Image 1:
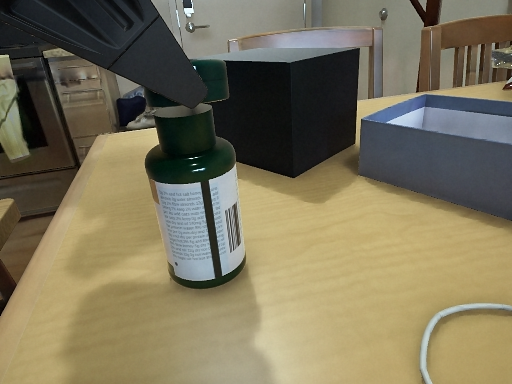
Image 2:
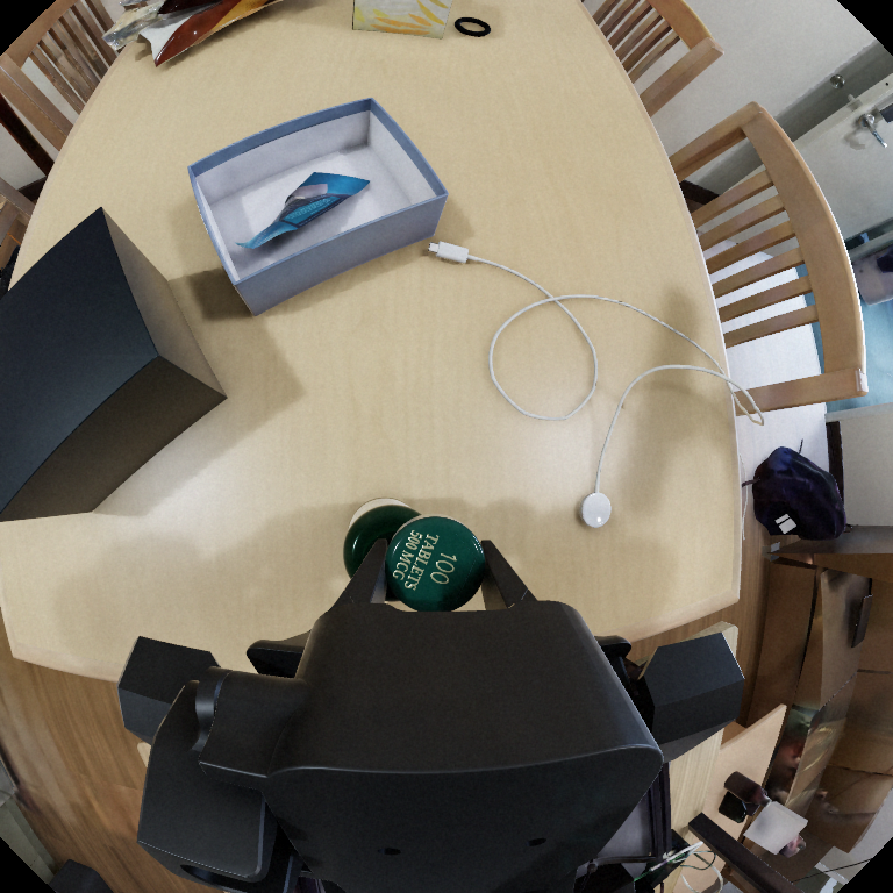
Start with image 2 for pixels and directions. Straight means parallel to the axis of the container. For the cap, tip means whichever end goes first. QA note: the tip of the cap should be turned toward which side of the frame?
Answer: Left
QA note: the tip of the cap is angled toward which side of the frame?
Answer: Right
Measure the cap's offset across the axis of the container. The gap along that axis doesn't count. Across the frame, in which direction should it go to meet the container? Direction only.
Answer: left
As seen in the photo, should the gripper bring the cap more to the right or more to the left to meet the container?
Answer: It should bring it more to the left.
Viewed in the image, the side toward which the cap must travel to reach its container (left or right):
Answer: Left
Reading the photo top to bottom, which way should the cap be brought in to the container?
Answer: Toward the bottom
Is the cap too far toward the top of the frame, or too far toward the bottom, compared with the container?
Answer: Too far toward the top
